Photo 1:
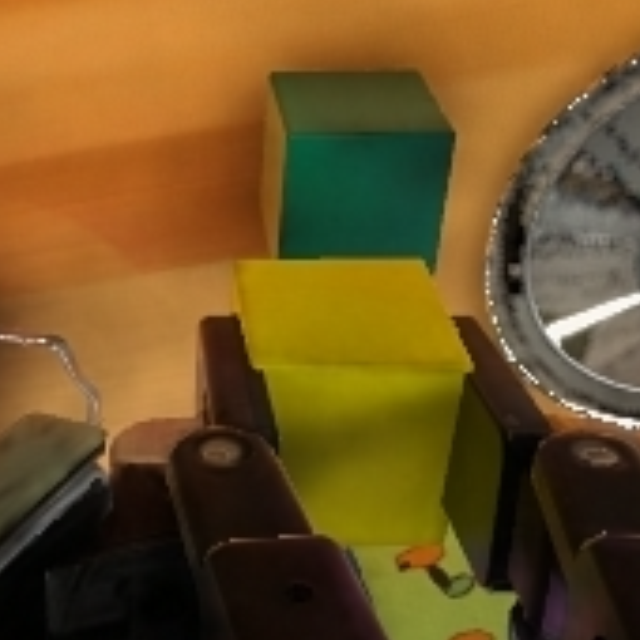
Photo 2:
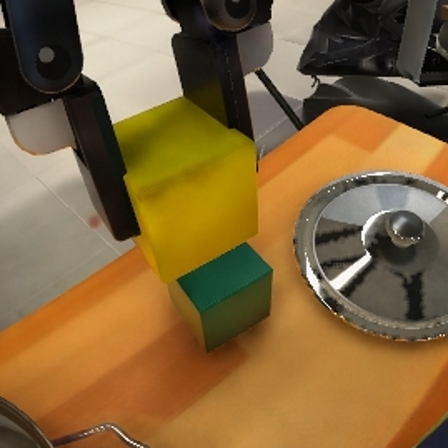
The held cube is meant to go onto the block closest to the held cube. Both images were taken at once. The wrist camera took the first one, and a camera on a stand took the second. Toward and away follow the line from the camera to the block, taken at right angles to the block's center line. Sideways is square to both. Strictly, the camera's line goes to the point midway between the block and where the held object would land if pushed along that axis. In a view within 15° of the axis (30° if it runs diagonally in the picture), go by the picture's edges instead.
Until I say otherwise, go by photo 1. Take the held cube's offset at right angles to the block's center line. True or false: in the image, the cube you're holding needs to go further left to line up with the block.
False
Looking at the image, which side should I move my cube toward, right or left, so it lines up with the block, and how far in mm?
Right, 13 mm
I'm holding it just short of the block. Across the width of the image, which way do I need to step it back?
To the right.
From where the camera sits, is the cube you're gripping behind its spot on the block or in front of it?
Behind
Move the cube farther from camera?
No
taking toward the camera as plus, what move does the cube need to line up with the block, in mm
+2 mm
